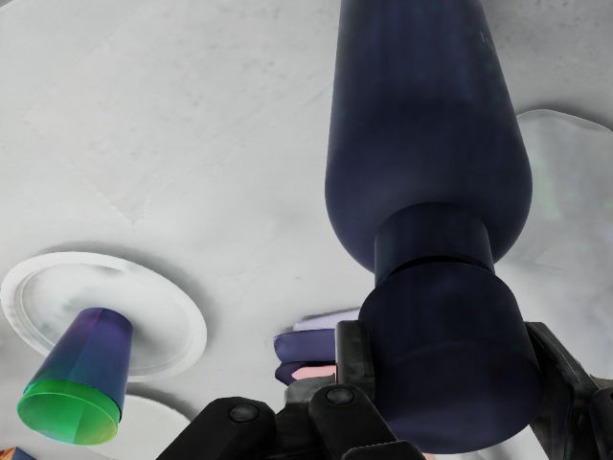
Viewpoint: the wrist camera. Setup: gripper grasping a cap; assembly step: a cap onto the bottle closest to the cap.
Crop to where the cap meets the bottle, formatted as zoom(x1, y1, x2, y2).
zoom(250, 110, 600, 460)
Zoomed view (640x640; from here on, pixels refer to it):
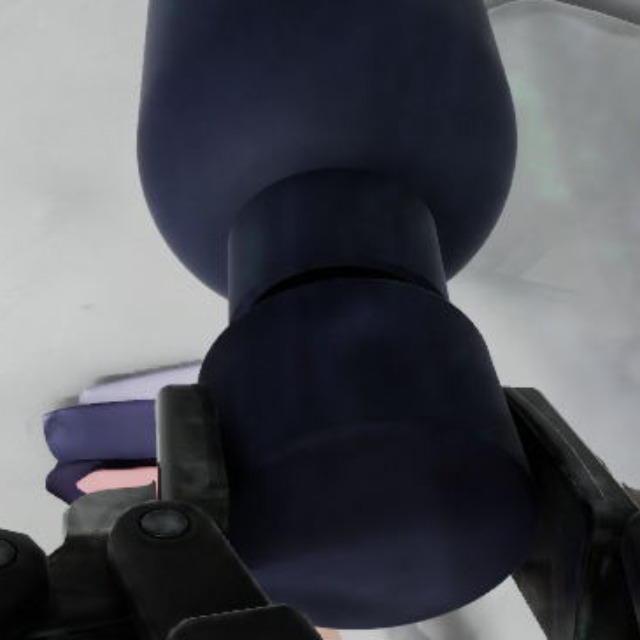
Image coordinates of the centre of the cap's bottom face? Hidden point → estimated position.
[341, 383]
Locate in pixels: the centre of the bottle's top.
[339, 335]
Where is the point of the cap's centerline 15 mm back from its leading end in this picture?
[357, 463]
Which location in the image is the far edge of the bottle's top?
[346, 404]
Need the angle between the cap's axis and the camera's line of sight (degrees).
47
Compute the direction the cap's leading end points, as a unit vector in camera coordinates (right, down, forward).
[0.02, -0.62, 0.79]
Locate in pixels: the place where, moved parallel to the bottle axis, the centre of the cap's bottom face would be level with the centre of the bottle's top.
[332, 289]
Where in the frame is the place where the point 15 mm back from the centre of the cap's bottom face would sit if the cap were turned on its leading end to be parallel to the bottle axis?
[349, 469]
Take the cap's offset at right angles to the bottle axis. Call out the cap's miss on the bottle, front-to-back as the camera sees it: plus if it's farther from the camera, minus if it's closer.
-11.2 mm
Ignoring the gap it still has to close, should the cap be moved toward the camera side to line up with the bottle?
No
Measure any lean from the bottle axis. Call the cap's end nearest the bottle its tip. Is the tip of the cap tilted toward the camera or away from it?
away
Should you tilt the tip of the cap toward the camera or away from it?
toward
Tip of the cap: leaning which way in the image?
Left
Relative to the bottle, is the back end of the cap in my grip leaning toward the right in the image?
Yes
